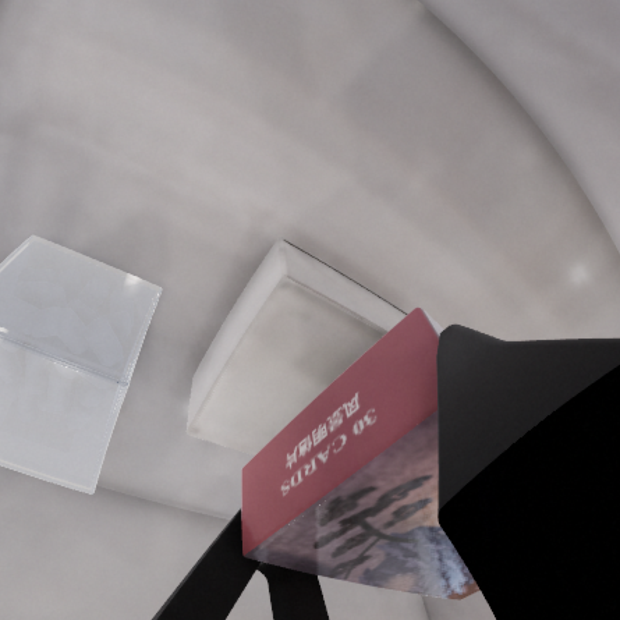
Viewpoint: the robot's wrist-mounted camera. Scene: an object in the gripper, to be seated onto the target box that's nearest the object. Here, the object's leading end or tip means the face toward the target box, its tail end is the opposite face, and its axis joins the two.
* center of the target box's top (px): x=428, y=449
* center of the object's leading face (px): x=434, y=466
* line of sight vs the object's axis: 56°
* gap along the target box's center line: 2.2 cm
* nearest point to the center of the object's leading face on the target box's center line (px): x=450, y=502
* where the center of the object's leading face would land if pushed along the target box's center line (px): x=410, y=408

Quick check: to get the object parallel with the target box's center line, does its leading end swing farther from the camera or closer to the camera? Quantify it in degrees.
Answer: 2° closer

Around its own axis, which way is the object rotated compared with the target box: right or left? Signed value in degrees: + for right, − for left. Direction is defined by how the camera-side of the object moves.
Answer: 7

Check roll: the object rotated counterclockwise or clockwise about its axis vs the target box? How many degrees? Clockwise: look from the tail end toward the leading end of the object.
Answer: 7° clockwise

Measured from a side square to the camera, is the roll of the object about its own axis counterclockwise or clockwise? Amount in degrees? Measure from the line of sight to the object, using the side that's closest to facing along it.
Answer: 24° counterclockwise

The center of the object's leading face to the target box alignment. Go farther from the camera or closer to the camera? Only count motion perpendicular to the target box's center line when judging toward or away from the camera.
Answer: farther

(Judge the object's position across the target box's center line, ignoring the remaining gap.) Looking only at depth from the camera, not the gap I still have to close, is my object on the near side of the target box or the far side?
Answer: It's on the near side.

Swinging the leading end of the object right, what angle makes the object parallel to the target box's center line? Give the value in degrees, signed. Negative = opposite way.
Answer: -1
